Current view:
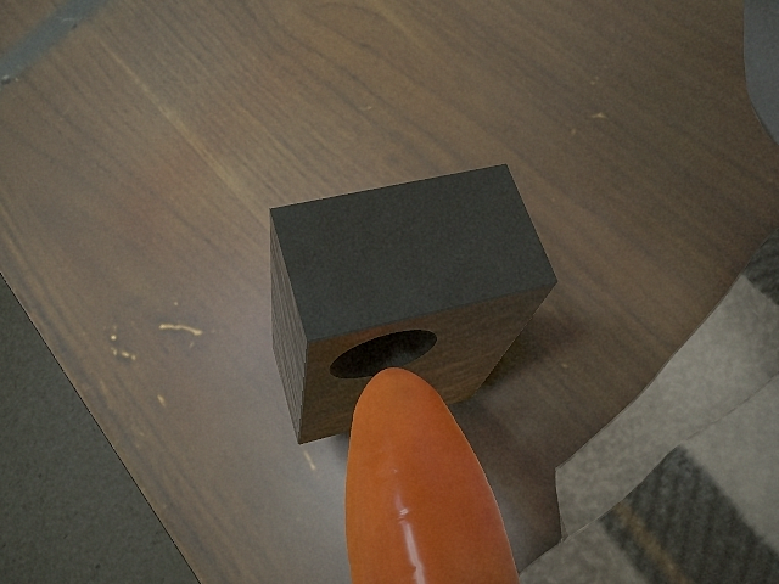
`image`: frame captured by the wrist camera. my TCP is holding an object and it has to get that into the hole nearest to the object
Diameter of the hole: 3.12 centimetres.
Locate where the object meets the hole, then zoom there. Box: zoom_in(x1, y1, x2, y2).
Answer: zoom_in(180, 184, 580, 584)
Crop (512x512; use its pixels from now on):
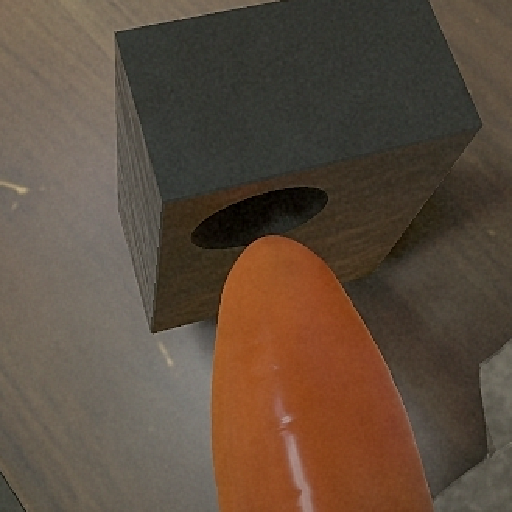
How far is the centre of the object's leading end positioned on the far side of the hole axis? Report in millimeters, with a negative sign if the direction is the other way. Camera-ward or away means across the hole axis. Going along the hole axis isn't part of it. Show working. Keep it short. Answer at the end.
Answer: Leading end at (266, 237), hole at (260, 219)
Gap along the axis ≈ 5.7 mm
Pushed straight in, it lands at (258, 212)
Its miss has a component of 7.2 px toward the camera
Scale that way ≈ 1.49 px/mm
Offset = 7.2 / 1.49 = 4.8 mm
So: -4.8
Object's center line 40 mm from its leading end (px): (309, 436)
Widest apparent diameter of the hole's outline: 144 px
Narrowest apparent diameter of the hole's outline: 45 px
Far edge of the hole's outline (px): (266, 239)
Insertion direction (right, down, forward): [-0.30, -0.88, 0.38]
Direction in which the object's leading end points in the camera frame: [-0.20, -0.90, 0.39]
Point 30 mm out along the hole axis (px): (304, 355)
